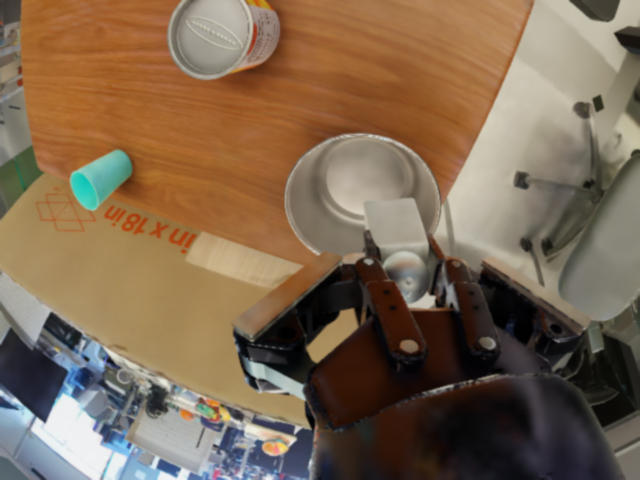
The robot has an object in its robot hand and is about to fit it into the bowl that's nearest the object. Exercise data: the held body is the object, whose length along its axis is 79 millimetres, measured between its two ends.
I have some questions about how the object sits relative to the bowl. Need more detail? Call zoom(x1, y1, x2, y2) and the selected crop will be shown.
zoom(190, 50, 530, 390)
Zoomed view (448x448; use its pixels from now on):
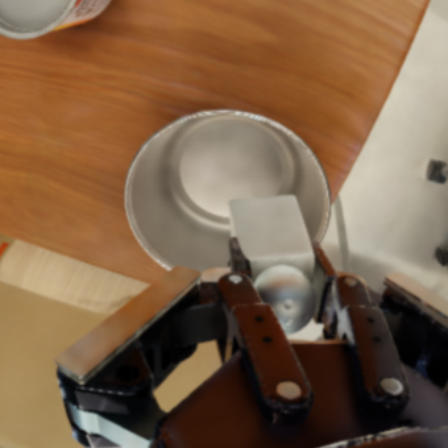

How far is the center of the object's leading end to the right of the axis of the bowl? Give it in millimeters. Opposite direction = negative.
21.0

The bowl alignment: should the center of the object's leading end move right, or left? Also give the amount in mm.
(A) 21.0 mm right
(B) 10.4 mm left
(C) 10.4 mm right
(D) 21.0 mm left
D

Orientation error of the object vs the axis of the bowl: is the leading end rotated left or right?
Left

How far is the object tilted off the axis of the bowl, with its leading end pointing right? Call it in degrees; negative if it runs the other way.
-6

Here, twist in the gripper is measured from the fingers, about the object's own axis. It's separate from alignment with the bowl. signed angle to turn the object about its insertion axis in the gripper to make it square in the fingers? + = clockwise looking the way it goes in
+8°

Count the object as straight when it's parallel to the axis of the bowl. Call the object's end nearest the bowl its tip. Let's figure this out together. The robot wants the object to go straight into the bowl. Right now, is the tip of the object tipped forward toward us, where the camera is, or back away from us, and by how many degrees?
Back away from us, 9 degrees.

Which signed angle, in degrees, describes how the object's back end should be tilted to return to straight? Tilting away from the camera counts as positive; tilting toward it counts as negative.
+9°
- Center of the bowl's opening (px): [225, 212]
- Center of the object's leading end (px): [263, 227]
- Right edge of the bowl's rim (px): [325, 219]
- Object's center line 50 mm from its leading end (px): [277, 278]
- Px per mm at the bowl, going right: 1.8
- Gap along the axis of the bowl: 11.5 mm
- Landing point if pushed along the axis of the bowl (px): [263, 215]
